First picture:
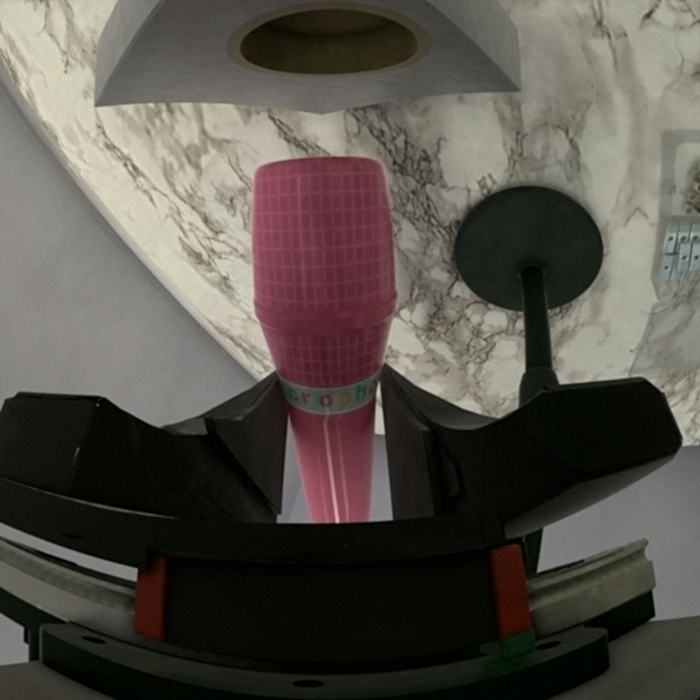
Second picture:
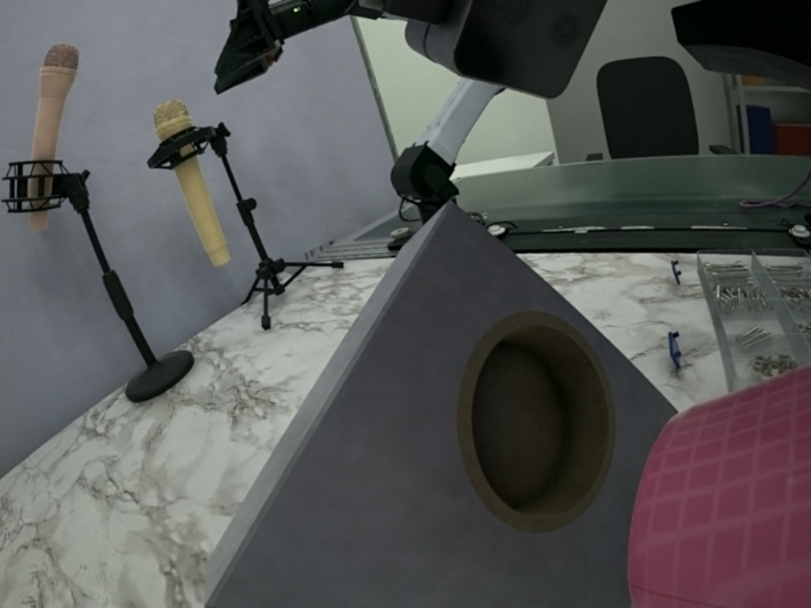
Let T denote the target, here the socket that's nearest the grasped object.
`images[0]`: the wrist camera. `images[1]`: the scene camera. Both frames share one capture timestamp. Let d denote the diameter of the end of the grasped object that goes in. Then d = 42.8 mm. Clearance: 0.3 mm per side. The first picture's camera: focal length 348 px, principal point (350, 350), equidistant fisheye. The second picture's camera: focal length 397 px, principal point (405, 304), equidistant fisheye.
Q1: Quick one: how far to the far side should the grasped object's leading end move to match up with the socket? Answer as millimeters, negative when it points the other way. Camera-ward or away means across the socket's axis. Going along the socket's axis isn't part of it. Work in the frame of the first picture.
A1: -22
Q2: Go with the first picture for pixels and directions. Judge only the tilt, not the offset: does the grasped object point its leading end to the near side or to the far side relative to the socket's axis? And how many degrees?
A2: 1° to the near side
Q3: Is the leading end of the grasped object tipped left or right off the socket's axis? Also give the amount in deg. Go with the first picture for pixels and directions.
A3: 1° left
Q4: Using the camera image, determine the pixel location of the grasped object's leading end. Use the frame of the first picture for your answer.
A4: (318, 160)
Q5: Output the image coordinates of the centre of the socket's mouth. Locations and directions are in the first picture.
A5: (329, 48)
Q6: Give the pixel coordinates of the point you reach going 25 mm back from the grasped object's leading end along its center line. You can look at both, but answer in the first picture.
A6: (322, 238)
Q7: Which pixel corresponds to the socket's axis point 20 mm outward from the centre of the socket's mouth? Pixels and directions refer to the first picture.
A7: (329, 119)
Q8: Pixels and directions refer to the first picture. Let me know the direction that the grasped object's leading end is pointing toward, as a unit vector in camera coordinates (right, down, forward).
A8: [-0.03, -0.89, -0.46]
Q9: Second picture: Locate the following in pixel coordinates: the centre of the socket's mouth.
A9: (551, 419)
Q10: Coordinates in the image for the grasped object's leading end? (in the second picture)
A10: (677, 520)
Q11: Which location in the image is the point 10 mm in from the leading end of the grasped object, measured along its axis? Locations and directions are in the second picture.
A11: (729, 520)
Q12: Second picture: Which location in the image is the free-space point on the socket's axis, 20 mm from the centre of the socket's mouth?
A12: (626, 408)
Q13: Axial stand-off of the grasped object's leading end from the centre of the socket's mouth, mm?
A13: 29 mm
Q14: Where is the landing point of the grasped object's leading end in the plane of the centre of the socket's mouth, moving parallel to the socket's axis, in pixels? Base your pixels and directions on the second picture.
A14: (562, 513)
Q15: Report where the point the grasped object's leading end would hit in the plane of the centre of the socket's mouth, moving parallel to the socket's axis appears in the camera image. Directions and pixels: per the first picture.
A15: (317, 74)
